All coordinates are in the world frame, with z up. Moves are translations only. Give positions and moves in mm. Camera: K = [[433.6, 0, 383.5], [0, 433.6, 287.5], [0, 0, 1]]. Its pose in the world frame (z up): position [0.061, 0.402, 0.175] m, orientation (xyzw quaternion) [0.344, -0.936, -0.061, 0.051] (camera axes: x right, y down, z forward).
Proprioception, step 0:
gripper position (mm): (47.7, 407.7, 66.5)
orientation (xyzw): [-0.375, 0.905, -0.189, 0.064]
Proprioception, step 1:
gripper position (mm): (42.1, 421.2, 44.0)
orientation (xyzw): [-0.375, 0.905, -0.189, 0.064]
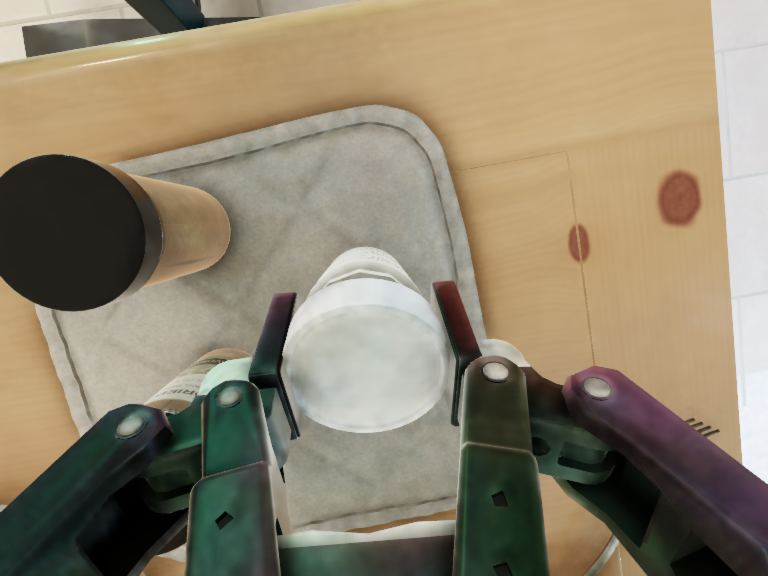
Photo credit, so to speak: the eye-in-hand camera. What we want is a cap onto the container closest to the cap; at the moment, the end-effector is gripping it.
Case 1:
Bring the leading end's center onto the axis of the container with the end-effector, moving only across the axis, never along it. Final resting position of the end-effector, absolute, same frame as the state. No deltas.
(42.6, 421.0, 44.0)
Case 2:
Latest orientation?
[-0.375, 0.905, -0.189, 0.064]
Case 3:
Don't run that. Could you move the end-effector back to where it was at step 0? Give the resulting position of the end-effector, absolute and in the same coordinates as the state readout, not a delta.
(47.7, 407.7, 66.5)
